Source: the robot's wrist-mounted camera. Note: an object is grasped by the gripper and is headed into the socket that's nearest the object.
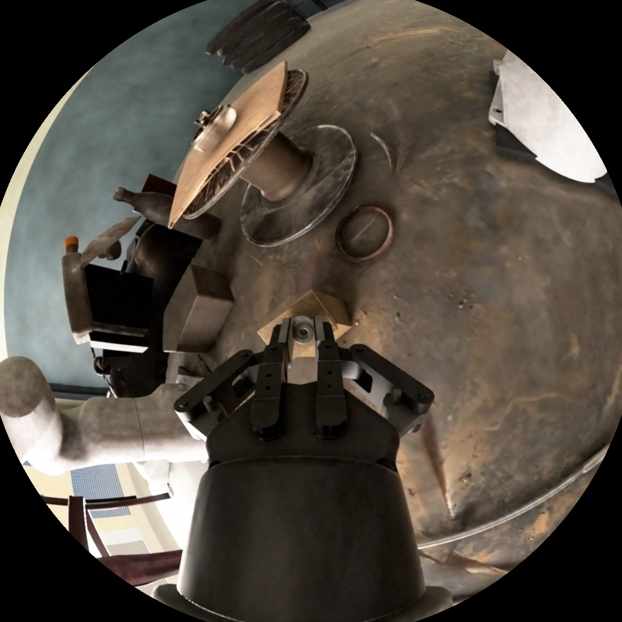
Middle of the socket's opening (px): (301, 328)
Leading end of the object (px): (303, 330)
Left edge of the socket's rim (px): (288, 327)
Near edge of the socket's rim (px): (302, 316)
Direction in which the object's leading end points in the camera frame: [0.00, -0.13, 0.99]
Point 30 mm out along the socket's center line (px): (300, 342)
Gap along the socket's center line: 4 mm
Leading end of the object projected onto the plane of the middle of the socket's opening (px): (303, 328)

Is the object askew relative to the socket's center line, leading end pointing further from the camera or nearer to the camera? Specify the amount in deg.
7 deg further

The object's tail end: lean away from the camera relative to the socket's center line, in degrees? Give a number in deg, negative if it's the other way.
-7

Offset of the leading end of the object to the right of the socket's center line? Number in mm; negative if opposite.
+2

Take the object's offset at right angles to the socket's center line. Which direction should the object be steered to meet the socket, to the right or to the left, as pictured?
It should be steered to the left.
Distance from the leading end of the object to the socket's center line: 2 mm
